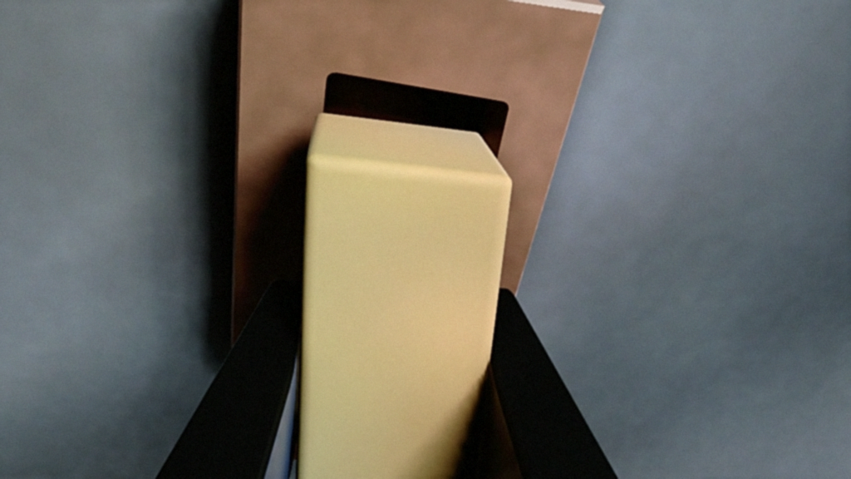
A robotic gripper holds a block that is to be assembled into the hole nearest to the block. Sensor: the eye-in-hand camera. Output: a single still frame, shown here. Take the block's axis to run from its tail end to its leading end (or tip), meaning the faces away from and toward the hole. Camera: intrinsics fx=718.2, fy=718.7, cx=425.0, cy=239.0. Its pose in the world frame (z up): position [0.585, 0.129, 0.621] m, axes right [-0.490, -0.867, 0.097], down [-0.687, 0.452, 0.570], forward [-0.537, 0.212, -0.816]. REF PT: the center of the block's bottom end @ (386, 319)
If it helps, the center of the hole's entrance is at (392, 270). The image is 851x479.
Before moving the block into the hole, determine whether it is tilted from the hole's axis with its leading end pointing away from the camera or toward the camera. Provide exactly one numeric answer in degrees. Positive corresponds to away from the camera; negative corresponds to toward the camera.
13
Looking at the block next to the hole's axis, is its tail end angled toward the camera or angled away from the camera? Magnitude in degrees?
toward, 13°
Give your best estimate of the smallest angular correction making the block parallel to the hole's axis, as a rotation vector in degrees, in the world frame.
[-7, -11, 0]
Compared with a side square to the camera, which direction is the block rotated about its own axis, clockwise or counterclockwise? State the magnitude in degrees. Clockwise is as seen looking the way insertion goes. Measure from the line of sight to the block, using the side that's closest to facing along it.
clockwise, 9°
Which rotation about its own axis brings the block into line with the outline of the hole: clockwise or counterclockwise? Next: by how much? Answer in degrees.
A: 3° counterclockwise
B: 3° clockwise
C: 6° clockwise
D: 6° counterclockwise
B
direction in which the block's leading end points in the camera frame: [-0.10, -0.37, 0.92]
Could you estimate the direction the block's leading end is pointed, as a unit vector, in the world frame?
[-0.19, 0.11, -0.97]
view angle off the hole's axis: 37°
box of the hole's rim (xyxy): [296, 72, 503, 410]
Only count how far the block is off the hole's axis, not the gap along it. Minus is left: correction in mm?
1.5 mm
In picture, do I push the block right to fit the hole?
Yes
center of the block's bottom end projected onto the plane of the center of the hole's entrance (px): (382, 270)
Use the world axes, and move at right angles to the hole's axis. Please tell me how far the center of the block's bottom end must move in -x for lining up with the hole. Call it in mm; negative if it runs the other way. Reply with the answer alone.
0.9
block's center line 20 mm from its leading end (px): (394, 398)
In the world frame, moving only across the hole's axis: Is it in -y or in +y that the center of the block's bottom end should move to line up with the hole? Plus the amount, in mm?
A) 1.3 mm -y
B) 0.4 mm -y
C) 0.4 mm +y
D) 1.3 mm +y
A
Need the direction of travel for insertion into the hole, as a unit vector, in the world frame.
[0.00, 0.00, -1.00]
